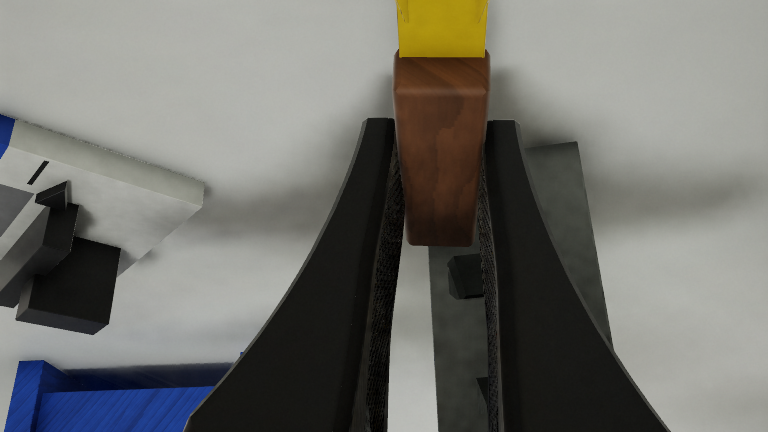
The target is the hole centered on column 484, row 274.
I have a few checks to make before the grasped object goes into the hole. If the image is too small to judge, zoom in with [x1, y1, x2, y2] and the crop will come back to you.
[310, 100, 570, 360]
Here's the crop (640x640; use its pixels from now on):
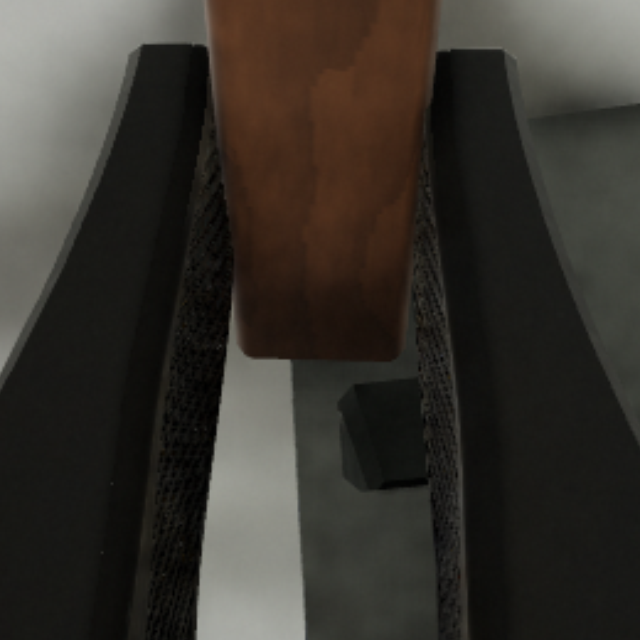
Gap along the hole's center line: 10.5 mm

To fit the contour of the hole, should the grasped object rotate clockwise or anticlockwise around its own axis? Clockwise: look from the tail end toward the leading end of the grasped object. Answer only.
Anticlockwise

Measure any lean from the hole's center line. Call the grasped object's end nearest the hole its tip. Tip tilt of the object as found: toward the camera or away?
As found, the tip is tilted 3° away from the camera.

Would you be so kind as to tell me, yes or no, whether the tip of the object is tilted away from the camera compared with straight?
Yes
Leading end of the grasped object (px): [321, 319]

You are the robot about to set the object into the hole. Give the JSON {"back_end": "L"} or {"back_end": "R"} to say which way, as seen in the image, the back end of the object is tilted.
{"back_end": "R"}

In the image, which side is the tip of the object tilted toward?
Left
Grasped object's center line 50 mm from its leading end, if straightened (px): [219, 17]
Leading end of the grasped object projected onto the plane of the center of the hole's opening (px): [336, 364]
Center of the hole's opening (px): [428, 429]
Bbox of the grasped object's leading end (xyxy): [237, 271, 404, 367]
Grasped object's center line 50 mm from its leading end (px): [323, 23]

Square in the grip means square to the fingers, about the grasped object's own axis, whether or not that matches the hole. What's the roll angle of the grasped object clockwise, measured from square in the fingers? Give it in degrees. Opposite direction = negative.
0

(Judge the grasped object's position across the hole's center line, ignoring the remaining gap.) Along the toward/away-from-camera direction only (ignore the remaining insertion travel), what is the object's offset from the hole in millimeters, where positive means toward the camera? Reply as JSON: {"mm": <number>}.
{"mm": -9.7}

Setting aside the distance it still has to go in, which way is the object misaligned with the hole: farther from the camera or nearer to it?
Farther
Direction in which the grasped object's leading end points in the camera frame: [0.07, 0.44, 0.89]
